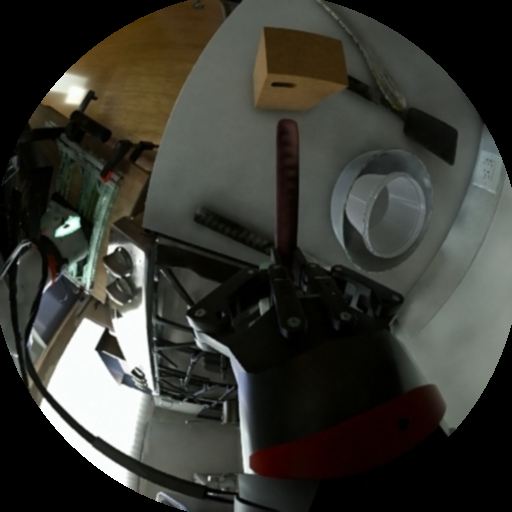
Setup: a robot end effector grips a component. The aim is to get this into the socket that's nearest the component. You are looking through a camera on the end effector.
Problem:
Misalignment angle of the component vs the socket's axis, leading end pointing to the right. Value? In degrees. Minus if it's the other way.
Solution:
0
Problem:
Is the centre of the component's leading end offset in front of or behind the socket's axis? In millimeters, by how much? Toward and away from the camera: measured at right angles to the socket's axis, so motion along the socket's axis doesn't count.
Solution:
Can't tell exactly from this view: somewhere between 4.0 mm in front and 7.0 mm behind. A closer look or another angle would help.
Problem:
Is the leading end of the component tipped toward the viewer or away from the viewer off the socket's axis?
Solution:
Away
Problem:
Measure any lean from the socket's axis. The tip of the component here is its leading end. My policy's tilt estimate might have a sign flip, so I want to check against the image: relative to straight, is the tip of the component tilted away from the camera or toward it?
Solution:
The tip is tilted away from the camera.
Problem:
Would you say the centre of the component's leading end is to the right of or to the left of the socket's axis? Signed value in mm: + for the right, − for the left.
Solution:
+0.5
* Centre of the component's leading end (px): [286, 119]
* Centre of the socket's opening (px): [284, 85]
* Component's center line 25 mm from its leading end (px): [287, 147]
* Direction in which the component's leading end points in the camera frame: [-0.04, -0.90, -0.43]
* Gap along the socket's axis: 33.2 mm
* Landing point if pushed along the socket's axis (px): [284, 85]
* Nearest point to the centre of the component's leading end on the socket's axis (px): [286, 119]
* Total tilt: 5°
